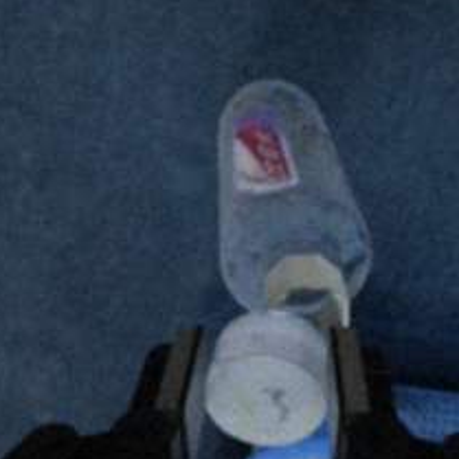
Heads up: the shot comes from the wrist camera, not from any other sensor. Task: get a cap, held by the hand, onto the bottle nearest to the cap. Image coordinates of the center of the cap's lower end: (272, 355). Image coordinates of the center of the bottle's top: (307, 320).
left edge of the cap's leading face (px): (217, 358)
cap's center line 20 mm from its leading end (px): (265, 400)
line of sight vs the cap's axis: 38°
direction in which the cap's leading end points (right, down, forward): [0.15, -0.52, 0.84]
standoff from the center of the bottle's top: 17.4 mm
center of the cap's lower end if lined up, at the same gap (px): (315, 356)
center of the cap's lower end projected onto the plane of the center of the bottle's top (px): (268, 318)

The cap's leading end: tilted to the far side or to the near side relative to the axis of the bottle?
far side

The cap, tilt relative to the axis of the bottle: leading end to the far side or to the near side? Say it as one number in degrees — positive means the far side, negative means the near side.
6

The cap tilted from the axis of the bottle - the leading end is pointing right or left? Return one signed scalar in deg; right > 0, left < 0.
10

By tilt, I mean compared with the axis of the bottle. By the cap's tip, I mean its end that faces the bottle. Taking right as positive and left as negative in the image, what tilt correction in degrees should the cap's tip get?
-10°

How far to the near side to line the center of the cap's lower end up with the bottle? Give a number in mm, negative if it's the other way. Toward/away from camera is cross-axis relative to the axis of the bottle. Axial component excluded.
-3.1

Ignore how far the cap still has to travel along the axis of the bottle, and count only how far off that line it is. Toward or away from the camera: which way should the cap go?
Away from the camera
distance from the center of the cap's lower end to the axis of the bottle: 12.5 mm
